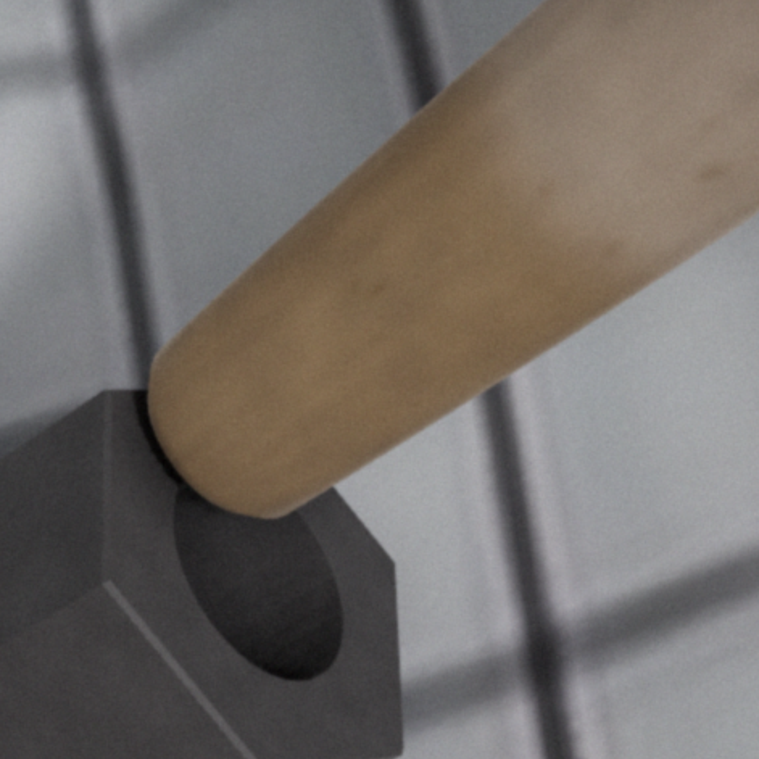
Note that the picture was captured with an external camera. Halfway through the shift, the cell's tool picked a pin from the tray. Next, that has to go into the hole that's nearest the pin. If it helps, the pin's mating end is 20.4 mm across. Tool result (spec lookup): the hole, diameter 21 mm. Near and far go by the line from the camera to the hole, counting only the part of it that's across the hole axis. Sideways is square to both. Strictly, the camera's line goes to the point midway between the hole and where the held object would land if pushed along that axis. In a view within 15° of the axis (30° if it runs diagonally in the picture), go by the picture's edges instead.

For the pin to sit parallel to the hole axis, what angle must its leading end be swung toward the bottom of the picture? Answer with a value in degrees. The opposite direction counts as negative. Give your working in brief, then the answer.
Leading end at (203, 446)
50 mm back along its center line: (634, 118)
If it were straight, that would be at (652, 158)
The difference has a component of 43.5 px toward the top of the picture
At about 12.68 px/mm, that's 43.5 / 12.68 = 3.4 mm
Its rear end leans asin(3.4 / 50) = 4° that way, so its leading end points toward the bottom of the picture
So: -4
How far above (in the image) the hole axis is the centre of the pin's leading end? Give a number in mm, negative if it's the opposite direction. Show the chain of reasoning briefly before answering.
Leading end at (203, 446), hole at (259, 571)
Gap along the axis ≈ 1.3 mm
Pushed straight in, it lands at (193, 453)
Its miss has a component of 135.1 px toward the top of the picture
Scale that way ≈ 11.41 px/mm
Offset = 135.1 / 11.41 = 11.8 mm
So: 11.8
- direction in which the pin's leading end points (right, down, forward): [-0.62, 0.49, 0.61]
